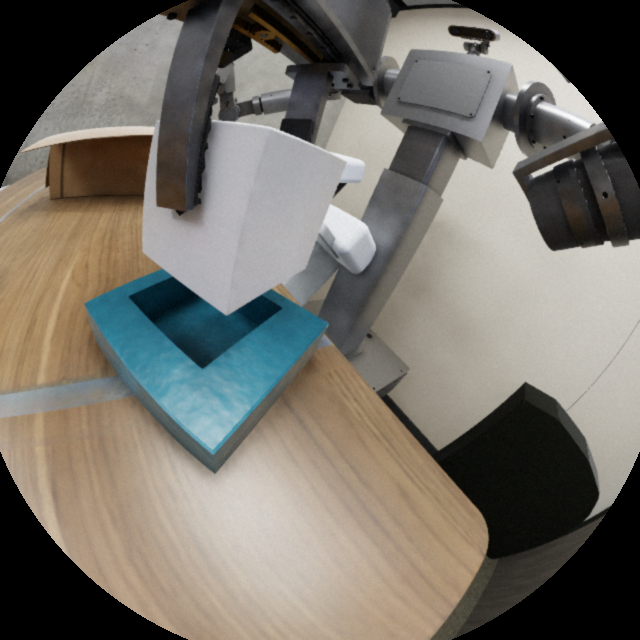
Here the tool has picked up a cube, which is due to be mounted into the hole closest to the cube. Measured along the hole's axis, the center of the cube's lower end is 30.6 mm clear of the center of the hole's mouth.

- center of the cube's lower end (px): (225, 259)
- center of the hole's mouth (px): (205, 301)
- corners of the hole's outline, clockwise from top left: (128, 296), (209, 262), (283, 308), (202, 369)
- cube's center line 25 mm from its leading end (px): (234, 214)
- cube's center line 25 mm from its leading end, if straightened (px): (234, 214)
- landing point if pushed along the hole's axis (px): (219, 305)

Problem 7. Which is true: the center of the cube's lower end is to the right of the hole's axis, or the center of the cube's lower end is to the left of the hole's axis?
right
